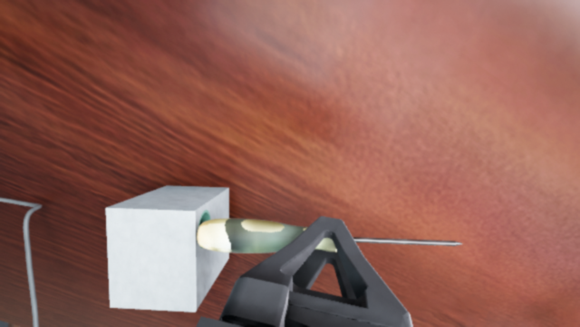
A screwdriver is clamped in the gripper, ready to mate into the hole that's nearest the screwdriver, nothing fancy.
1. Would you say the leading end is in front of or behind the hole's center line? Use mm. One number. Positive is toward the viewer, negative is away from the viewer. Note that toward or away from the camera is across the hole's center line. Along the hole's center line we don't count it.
12.8
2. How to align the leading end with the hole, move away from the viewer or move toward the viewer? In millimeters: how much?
12.8 mm away
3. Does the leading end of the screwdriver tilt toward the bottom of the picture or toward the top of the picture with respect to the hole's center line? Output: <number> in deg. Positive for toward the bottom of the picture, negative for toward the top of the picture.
0
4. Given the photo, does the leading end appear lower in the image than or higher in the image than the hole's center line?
Lower
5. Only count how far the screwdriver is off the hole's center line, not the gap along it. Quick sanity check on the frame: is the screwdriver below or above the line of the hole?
Below
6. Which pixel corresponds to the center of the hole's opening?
(204, 228)
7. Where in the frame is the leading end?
(198, 234)
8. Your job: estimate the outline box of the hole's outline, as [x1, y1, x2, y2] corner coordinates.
[198, 212, 210, 245]
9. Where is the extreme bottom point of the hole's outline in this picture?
(202, 245)
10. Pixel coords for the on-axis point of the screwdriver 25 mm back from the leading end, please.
(239, 235)
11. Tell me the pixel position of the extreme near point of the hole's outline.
(199, 228)
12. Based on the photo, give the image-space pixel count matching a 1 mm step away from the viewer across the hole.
0.5
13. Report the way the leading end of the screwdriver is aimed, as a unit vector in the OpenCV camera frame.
[-1.00, -0.02, 0.04]
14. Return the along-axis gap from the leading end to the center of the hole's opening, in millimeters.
1.1
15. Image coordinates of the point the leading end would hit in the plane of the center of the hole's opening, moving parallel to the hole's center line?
(197, 234)
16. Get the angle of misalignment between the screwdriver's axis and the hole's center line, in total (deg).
1
